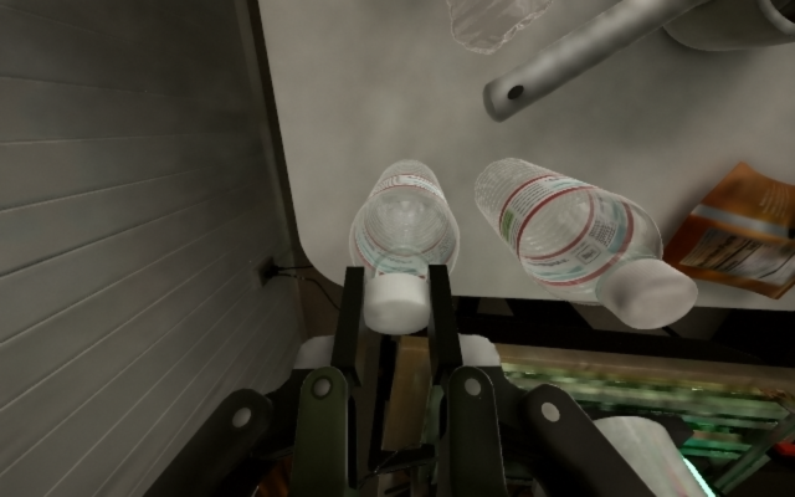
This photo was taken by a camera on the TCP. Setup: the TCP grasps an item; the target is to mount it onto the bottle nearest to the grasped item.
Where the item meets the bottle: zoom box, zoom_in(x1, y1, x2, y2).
zoom_in(320, 210, 450, 340)
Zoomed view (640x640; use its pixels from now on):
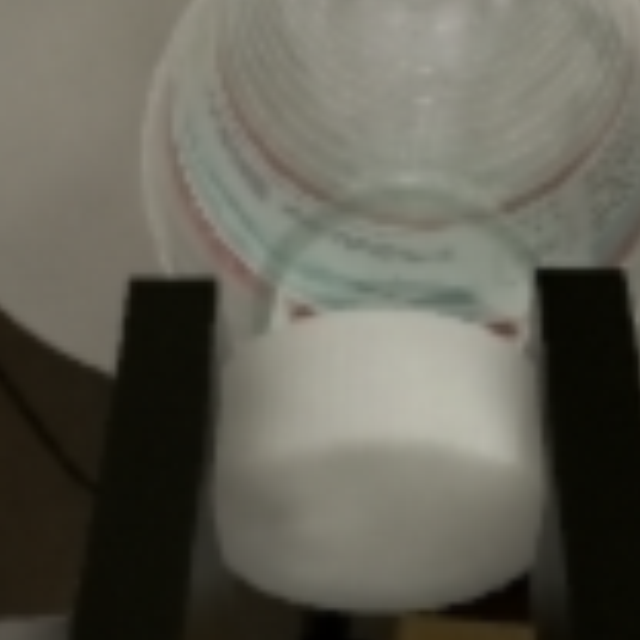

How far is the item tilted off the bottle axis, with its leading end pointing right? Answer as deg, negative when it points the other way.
-5

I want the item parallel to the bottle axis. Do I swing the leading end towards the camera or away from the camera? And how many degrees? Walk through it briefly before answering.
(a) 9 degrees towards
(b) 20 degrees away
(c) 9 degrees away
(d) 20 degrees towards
If it were straight, the item would be seen about 36° from end-on
It's seen about 56° from end-on
Its back end leans 56 - 36 = 20° away from the camera, so its leading end points towards the camera
Final answer: b
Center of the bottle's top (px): (404, 330)
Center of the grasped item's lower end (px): (379, 413)
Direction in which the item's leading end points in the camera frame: [0.00, -0.72, 0.70]
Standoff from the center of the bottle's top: 12.9 mm
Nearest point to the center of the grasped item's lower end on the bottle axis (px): (398, 415)
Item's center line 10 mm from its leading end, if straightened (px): (371, 492)
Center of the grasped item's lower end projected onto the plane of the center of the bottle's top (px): (387, 329)
